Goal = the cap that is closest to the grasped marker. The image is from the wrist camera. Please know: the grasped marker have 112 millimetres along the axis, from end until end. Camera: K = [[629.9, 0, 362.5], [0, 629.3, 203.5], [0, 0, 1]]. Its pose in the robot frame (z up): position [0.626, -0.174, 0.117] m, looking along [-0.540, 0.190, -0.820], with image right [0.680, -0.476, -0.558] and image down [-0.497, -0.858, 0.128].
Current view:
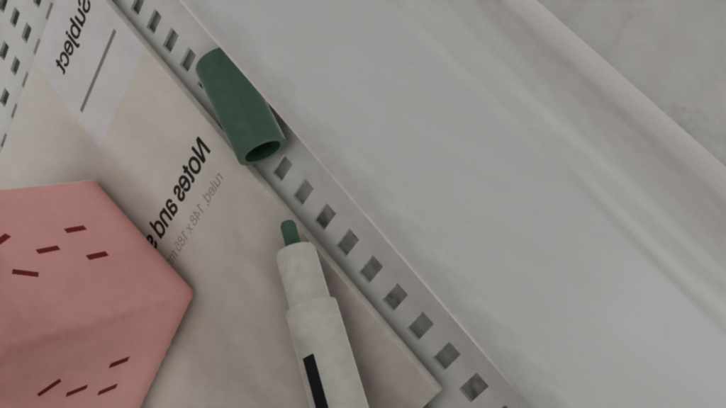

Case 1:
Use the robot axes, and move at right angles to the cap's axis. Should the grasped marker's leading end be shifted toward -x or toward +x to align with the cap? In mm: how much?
1.9 mm -x
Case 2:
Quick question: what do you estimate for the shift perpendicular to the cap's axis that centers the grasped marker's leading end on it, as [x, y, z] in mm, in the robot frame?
[-1.9, -0.2, -5.9]
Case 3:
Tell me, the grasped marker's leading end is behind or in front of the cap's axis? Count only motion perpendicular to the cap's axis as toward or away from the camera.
in front
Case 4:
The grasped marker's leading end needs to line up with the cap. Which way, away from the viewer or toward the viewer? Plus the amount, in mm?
5.7 mm away
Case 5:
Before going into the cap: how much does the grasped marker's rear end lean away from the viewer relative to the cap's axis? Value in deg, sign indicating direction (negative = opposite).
-11
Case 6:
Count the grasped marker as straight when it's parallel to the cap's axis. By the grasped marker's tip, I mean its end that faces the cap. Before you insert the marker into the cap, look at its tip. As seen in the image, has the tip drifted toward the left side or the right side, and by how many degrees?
The right side, 9 degrees
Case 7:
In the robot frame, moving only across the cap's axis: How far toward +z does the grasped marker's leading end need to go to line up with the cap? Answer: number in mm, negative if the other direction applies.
-5.9
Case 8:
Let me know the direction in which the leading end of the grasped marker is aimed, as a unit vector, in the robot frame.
[0.00, 0.96, -0.29]
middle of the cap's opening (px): [262, 151]
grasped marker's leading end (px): [286, 221]
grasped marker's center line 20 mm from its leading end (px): [307, 295]
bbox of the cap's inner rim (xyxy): [245, 141, 280, 161]
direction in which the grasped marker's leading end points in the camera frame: [-0.30, -0.86, 0.42]
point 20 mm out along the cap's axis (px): [295, 216]
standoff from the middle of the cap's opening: 21.5 mm
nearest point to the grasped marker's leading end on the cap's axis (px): [297, 222]
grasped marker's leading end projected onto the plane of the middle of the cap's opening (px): [251, 148]
